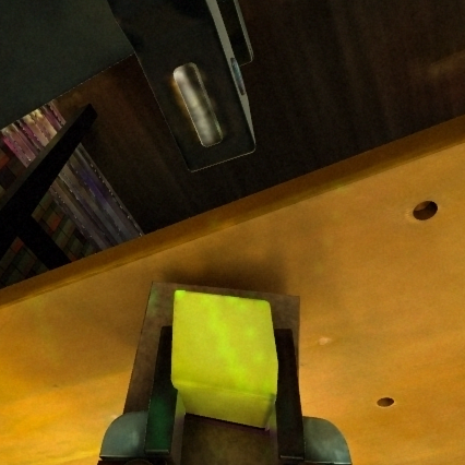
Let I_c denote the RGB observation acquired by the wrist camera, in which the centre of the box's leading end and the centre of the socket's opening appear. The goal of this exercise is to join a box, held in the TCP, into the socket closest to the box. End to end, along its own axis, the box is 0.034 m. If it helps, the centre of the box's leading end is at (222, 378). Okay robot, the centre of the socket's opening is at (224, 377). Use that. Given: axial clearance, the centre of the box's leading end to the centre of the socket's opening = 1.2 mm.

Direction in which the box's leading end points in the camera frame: [0.02, 0.59, 0.81]
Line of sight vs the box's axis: 17 degrees
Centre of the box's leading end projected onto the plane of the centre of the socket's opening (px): (222, 378)
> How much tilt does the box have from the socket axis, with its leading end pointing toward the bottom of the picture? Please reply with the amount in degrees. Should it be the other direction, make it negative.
4
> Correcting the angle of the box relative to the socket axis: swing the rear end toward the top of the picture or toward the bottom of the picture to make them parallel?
Down
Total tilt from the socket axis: 4 degrees
